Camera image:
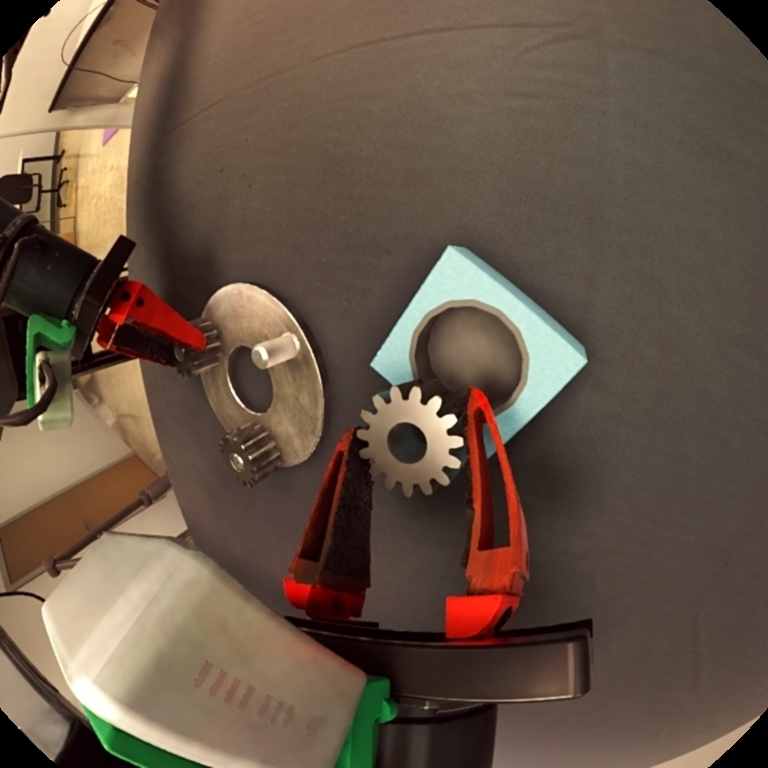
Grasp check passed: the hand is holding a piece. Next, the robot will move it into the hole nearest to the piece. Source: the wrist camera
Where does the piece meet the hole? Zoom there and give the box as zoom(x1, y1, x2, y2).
zoom(270, 250, 640, 620)
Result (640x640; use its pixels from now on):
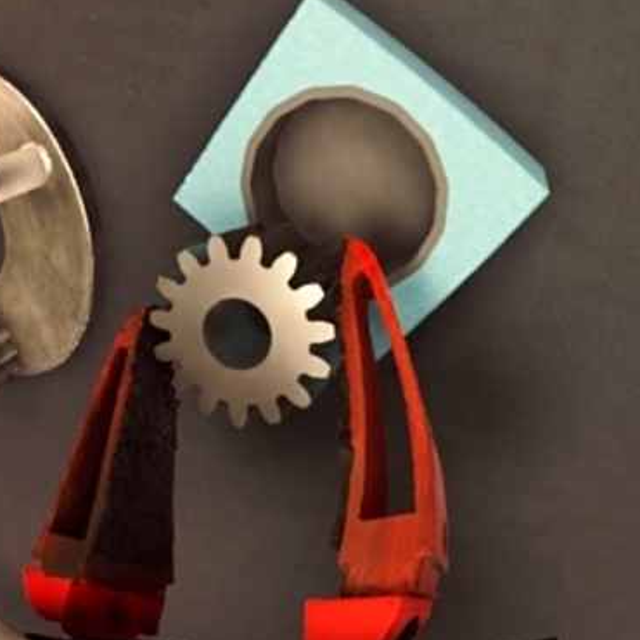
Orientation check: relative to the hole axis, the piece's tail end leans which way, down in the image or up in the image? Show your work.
Leading end at (275, 307)
20 mm back along its center line: (245, 328)
If it were straight, that would be at (241, 346)
The difference has a component of 17.7 px up in the image
At about 3.92 px/mm, that's 17.7 / 3.92 = 4.5 mm
Its tail end leans asin(4.5 / 20) = 13° that way, so its leading end points down in the image
=> up
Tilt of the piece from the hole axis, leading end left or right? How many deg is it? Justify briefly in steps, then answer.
Leading end at (275, 307)
20 mm back along its center line: (245, 328)
If it were straight, that would be at (241, 346)
The difference has a component of 2.8 px right
At about 4.33 px/mm, that's 2.8 / 4.33 = 0.6 mm
Its tail end leans asin(0.6 / 20) = 2° that way, so its leading end points left
=> 2 degrees left
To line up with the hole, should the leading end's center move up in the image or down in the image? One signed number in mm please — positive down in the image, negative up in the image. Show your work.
Leading end at (275, 307), hole at (339, 194)
Gap along the axis ≈ 6.3 mm
Pushed straight in, it lands at (284, 297)
Its miss has a component of 112.1 px down in the image
Scale that way ≈ 3.83 px/mm
Offset = 112.1 / 3.83 = 29.3 mm
=> -29.3
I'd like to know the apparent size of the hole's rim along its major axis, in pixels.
195
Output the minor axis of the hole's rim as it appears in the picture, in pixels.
178
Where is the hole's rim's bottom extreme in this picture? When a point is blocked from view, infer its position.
(331, 283)
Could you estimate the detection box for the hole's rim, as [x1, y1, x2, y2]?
[250, 96, 436, 284]
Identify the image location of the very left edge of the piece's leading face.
(198, 289)
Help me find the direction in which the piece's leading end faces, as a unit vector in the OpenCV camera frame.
[0.44, -0.11, 0.89]
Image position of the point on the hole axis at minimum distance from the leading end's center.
(332, 202)
